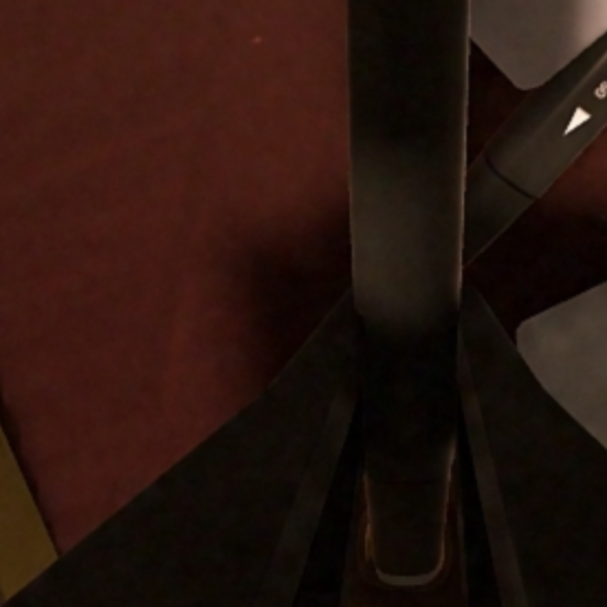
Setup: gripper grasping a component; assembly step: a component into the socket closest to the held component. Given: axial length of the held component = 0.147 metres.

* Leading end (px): (407, 555)
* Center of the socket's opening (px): (404, 542)
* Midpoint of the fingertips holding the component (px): (413, 316)
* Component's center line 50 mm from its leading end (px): (409, 317)
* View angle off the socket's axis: 37°
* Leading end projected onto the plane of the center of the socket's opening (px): (405, 567)
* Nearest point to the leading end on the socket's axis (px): (406, 529)
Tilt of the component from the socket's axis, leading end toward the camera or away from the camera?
Away
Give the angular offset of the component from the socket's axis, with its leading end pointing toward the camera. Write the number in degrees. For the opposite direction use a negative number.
-2
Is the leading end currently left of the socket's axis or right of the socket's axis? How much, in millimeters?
Right, 1 mm
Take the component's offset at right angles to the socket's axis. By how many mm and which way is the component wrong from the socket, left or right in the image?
1 mm right
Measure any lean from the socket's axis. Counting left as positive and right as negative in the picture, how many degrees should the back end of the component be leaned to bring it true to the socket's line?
-5°
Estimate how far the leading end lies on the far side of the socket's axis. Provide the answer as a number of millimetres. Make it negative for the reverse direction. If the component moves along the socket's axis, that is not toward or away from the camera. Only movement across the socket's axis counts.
-5
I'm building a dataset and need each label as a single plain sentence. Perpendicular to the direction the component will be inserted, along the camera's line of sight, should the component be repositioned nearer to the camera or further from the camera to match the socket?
It should be repositioned further from the camera.
